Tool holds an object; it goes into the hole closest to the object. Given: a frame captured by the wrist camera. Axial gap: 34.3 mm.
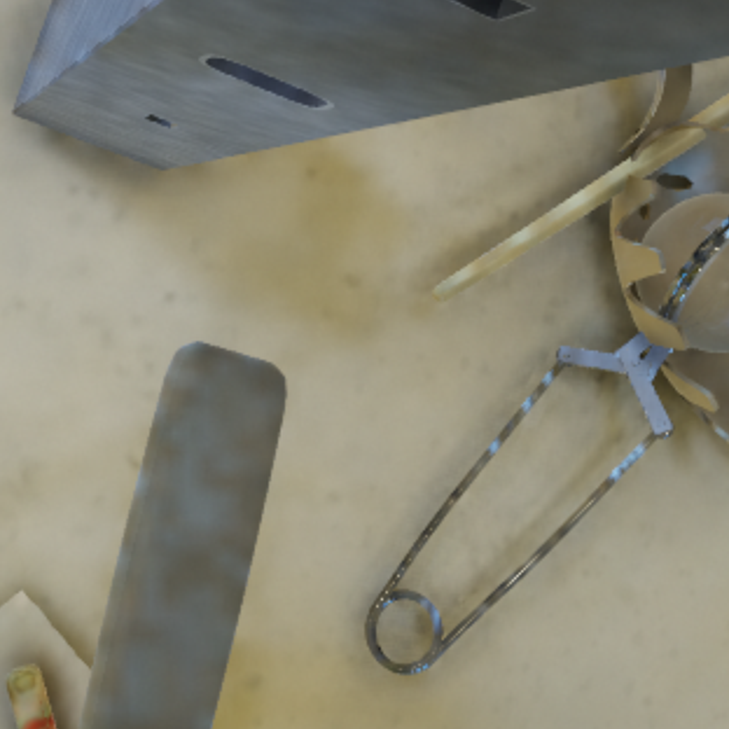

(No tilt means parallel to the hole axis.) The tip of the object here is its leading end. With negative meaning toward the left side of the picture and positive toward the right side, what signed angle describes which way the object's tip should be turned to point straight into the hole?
+3.8°
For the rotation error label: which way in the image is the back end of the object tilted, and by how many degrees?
Right, 3.8°
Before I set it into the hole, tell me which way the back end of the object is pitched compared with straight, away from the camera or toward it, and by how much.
Toward the camera by 7.2°
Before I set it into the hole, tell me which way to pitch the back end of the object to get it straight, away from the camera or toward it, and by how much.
Away from the camera by 7.2°
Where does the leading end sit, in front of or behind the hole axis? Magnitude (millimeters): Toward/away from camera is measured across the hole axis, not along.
11 mm in front
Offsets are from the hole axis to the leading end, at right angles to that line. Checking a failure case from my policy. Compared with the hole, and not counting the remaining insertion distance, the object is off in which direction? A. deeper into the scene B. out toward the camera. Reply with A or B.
B
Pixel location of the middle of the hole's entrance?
(266, 83)
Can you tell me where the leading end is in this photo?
(235, 352)
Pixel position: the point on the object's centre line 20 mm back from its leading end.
(192, 528)
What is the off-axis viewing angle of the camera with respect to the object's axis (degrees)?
82.9
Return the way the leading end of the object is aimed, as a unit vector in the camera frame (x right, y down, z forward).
[0.24, -0.94, 0.26]
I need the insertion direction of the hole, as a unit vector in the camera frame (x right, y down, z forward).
[0.31, -0.94, 0.13]
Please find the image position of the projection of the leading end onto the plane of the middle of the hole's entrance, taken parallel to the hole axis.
(322, 76)
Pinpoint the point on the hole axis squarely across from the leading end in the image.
(184, 335)
